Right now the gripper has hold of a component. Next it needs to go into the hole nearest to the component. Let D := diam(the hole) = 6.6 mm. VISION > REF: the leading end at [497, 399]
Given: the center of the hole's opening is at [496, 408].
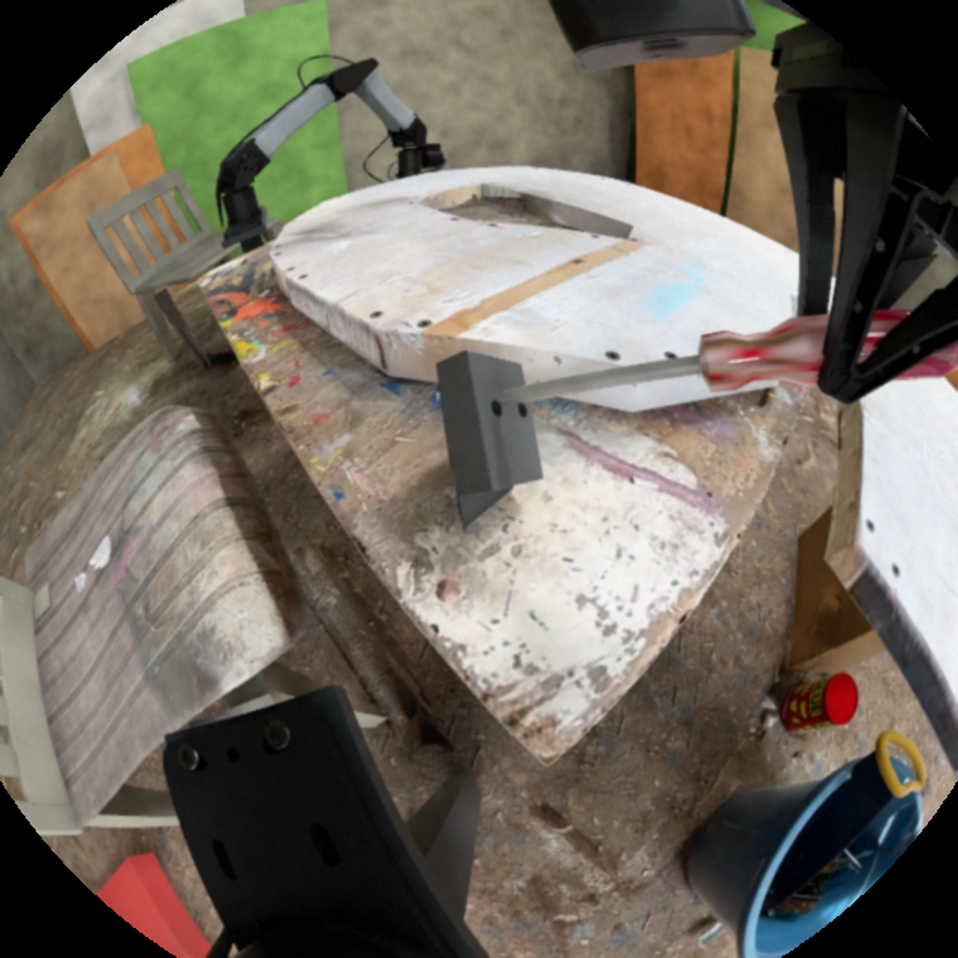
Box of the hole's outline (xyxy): [491, 399, 501, 416]
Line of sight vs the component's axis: 62°
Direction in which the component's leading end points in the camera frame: [-0.84, 0.08, 0.53]
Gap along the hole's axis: 2.6 mm
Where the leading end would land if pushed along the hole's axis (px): [491, 401]

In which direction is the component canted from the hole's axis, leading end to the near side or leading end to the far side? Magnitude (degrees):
Near side, 5°

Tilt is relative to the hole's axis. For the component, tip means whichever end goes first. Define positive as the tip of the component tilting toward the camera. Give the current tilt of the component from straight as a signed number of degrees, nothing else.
5

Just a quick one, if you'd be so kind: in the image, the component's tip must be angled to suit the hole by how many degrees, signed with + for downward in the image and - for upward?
+5°
